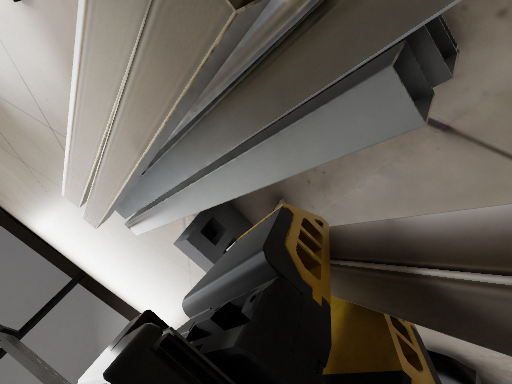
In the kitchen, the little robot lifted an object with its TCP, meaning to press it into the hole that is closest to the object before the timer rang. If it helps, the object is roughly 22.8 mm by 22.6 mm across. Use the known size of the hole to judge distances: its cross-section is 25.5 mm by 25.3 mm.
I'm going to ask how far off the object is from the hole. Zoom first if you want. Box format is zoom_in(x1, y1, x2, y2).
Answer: zoom_in(170, 190, 270, 290)
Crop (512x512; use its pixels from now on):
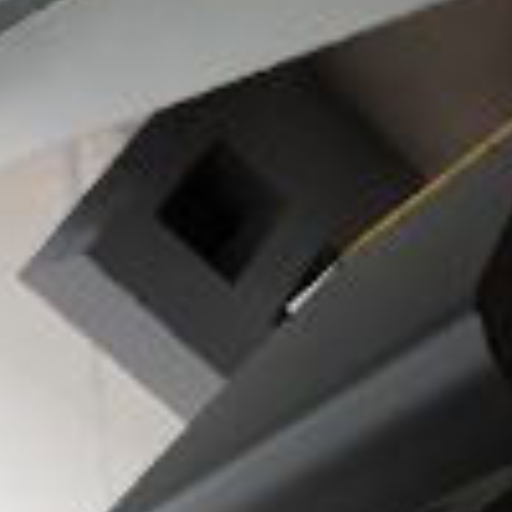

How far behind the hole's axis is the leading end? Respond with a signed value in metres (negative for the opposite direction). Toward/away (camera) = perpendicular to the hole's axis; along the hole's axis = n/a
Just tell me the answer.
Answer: -0.0004

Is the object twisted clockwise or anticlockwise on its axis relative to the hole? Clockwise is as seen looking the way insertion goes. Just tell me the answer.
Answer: Clockwise

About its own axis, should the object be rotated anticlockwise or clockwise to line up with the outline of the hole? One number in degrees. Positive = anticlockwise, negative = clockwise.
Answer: 10

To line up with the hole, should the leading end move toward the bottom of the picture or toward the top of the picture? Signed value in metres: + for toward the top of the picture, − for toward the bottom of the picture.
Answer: 0.0003

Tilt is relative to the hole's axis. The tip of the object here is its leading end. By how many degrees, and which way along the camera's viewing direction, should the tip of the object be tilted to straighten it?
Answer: 20° toward the camera

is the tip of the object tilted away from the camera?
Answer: yes

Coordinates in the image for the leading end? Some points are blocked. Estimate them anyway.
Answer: (352, 312)

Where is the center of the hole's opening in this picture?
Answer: (336, 313)

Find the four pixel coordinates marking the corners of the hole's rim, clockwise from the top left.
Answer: (327, 239), (398, 306), (345, 389), (270, 321)

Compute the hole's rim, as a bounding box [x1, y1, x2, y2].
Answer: [270, 239, 398, 389]

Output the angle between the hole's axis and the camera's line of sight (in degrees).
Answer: 30

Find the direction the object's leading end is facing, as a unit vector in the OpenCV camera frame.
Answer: [-0.26, 0.18, 0.95]

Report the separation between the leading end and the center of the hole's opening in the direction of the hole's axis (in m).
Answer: 0.0083

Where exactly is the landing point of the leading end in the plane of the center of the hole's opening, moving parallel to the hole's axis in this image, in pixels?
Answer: (335, 315)
